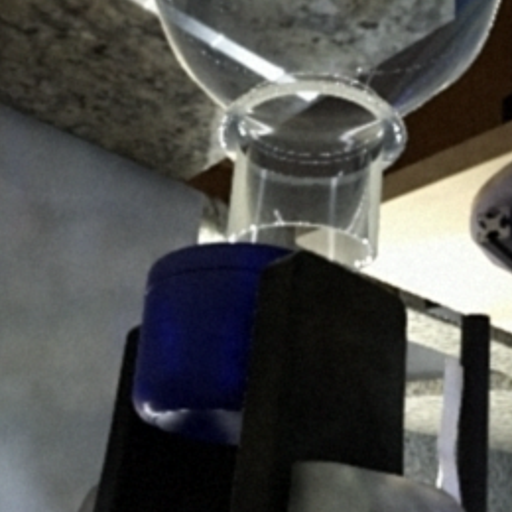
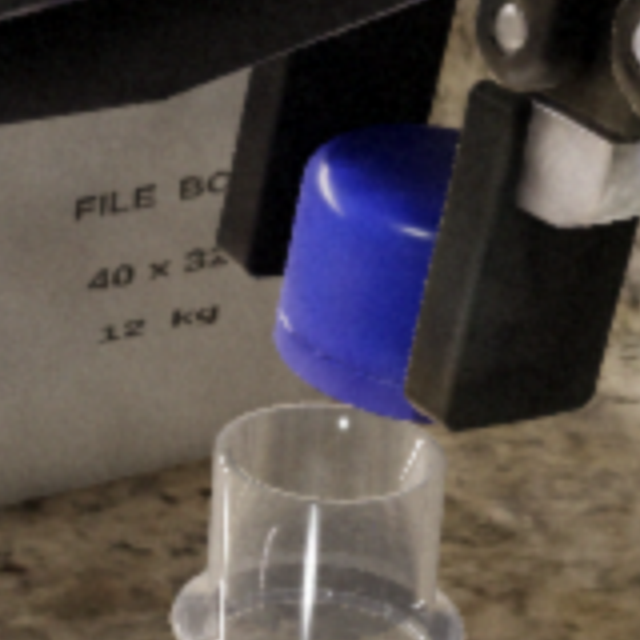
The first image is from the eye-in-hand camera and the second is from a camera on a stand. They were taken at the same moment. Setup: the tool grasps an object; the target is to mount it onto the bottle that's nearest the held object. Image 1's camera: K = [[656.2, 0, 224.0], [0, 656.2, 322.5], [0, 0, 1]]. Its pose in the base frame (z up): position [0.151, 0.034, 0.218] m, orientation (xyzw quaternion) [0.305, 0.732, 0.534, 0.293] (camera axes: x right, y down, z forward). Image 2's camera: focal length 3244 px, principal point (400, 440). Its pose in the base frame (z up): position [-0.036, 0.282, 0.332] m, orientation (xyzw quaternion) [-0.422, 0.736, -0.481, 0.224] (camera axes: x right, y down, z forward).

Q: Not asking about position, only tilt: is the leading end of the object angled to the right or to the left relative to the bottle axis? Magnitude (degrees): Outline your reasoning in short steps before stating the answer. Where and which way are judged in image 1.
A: Leading end at (245, 287)
20 mm back along its center line: (235, 413)
If it were straight, that would be at (232, 416)
The difference has a component of 2.8 px to the right
At about 6.85 px/mm, that's 2.8 / 6.85 = 0.4 mm
Its back end leans asin(0.4 / 20) = 1° that way, so its leading end points to the left
Answer: 1 degree left
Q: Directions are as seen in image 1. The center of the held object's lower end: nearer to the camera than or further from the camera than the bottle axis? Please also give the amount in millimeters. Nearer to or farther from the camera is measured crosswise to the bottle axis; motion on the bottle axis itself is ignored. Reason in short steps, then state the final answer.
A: Image 1: leading end at (245, 287), bottle at (300, 251)
Image 2: leading end at (412, 357), bottle at (330, 453)
Let g be the gap along the axis, d the offset away from image 1's camera, and s the offset to the right in image 1
s ≈ -8.3 mm
In image 1 it looks 6.1 mm out along the axis: 0.93 g + 0.37 d + 0.01 s = 6.1
In image 2 it looks 8.0 mm across the axis (right is positive): -0.97 d - 0.23 s = 8.0
Solving: g = 9.1 mm, d = -6.3 mm
Answer: 6.3 mm nearer
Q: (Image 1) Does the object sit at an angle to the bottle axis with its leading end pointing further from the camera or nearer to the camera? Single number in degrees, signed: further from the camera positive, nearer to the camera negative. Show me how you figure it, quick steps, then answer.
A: If it were straight, the object would be seen about 72° from end-on
It's seen about 66° from end-on
Its back end leans 72 - 66 = 6° nearer to the camera, so its leading end points further from the camera
Answer: 6
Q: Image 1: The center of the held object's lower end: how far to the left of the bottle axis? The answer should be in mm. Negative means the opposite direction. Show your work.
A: Leading end at (245, 287), bottle at (300, 251)
Gap along the axis ≈ 9.2 mm
Pushed straight on, it lands at (251, 232)
Its miss has a component of 50.9 px to the left
Scale that way ≈ 6.15 px/mm
Offset = 50.9 / 6.15 = 8.3 mm
Answer: 8.3
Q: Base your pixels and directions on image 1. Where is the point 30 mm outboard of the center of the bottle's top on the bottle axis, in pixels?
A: (286, 431)
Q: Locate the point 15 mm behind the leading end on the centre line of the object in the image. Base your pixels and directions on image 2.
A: (436, 233)
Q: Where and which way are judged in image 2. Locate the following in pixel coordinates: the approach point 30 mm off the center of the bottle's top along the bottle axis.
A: (350, 195)
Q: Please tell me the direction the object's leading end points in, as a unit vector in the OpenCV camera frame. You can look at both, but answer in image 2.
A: [-0.17, 0.86, 0.47]
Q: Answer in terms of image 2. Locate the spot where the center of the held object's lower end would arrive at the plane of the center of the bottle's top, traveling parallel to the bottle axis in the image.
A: (405, 432)
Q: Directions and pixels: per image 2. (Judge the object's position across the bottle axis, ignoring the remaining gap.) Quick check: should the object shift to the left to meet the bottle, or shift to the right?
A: It should shift to the left.
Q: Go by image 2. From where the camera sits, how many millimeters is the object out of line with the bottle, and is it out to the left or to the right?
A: 7.9 mm, to the right
